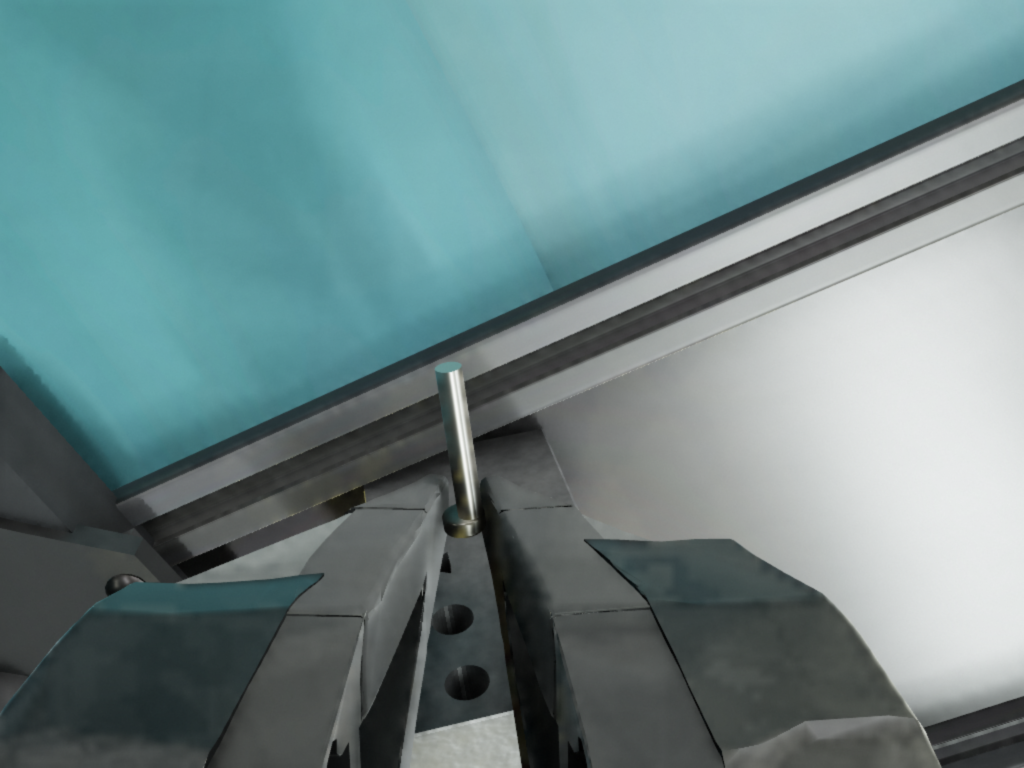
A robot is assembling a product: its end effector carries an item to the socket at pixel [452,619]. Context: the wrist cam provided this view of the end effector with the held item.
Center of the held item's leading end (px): (465, 528)
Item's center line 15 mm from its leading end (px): (452, 445)
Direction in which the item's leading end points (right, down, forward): [0.11, 0.91, 0.40]
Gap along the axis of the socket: 23.4 mm
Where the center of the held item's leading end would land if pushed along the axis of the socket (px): (482, 634)
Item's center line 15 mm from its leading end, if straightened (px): (453, 451)
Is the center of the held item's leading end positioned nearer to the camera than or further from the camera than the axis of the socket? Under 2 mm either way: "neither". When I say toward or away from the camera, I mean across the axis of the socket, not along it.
Nearer
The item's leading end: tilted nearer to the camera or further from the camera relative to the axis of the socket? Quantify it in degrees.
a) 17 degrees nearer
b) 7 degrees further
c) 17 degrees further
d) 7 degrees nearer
d
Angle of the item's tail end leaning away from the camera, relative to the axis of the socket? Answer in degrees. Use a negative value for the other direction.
+7
